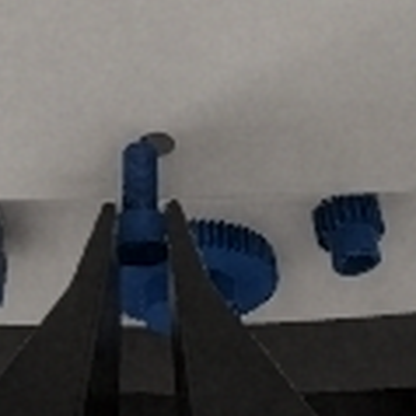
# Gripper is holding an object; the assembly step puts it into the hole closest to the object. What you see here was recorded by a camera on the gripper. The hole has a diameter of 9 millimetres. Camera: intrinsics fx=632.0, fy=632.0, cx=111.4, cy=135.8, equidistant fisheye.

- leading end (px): [140, 151]
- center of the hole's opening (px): [156, 145]
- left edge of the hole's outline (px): [137, 145]
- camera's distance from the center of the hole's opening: 15.3 cm
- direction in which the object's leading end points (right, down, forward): [0.02, -0.77, 0.64]
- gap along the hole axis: 1 mm
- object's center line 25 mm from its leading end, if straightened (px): [140, 238]
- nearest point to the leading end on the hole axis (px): [156, 147]
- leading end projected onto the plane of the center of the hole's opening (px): [140, 149]
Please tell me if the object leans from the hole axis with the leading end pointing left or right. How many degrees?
0 deg
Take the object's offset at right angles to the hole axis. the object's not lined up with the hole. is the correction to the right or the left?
to the right
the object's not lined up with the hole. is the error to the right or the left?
to the left
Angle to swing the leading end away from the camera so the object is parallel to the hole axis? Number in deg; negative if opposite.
2
